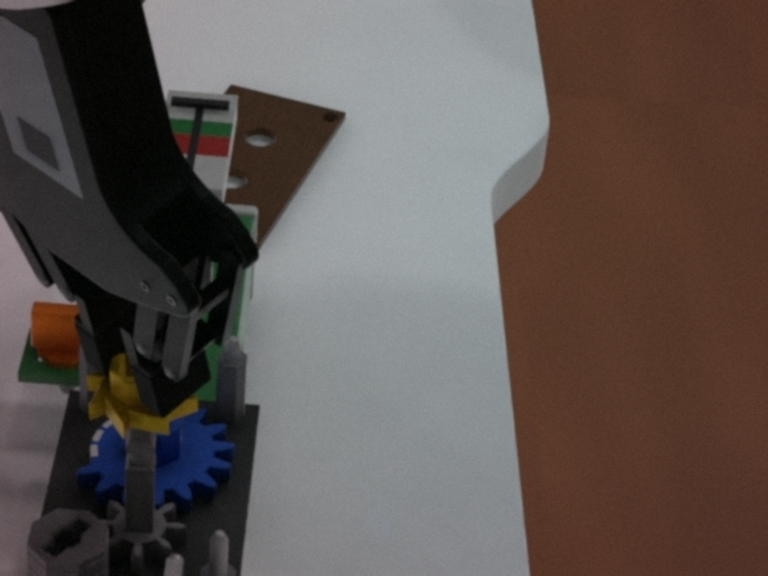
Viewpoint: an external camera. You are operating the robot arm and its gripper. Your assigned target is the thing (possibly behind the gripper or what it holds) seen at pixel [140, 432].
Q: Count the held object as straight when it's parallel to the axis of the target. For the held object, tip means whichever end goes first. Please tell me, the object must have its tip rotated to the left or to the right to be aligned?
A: To the left.

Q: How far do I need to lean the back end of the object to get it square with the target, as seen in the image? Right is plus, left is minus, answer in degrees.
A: 3°

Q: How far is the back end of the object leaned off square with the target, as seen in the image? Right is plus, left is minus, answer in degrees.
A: -3°

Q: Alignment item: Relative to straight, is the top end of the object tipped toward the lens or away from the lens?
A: The top end is tipped 2° toward the lens.
